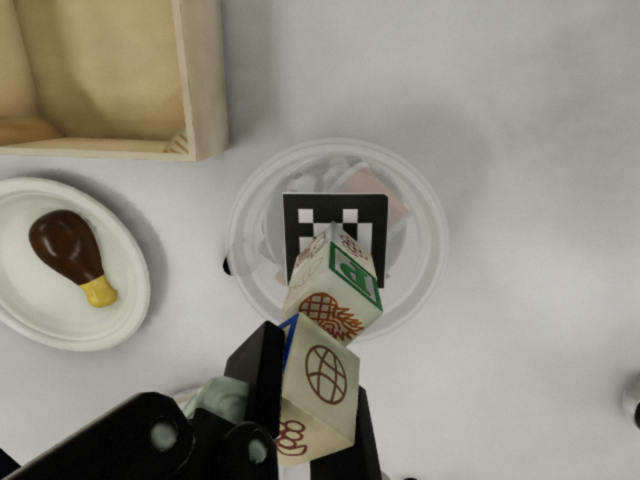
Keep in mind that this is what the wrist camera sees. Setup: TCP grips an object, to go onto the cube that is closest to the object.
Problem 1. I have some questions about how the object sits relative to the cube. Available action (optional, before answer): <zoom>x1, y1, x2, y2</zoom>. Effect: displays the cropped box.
<zoom>140, 200, 420, 480</zoom>
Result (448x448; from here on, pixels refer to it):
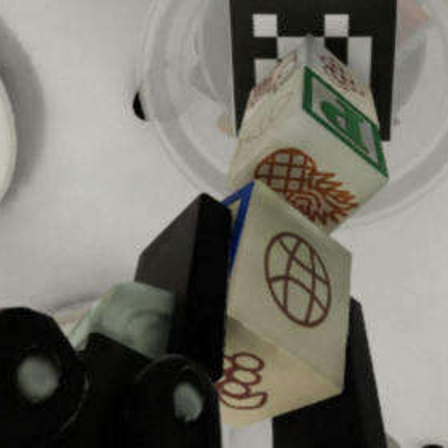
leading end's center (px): [259, 242]
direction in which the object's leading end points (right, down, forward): [0.14, -0.56, 0.82]
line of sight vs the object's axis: 53°
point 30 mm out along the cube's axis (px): [303, 269]
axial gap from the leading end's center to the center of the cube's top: 17 mm
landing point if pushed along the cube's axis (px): [266, 198]
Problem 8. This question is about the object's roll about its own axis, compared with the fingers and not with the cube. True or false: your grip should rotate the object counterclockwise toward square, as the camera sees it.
True
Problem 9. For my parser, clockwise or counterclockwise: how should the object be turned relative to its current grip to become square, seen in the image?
counterclockwise
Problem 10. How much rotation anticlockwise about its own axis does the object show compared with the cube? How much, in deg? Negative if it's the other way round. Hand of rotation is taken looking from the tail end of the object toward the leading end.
-5
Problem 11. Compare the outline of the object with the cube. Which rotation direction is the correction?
Counterclockwise
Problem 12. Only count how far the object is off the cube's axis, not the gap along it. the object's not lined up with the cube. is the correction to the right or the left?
to the right
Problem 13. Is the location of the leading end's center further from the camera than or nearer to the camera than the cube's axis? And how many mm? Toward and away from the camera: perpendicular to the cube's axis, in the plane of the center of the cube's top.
5 mm further
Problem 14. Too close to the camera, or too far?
Too far.
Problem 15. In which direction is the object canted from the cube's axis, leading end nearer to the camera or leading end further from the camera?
nearer
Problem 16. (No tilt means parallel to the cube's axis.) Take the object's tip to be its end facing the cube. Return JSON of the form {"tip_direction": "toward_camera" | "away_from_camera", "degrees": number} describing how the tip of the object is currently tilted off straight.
{"tip_direction": "toward_camera", "degrees": 14}
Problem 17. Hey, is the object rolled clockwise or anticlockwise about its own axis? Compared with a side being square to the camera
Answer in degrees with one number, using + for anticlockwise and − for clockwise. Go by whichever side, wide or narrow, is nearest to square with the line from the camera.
-35
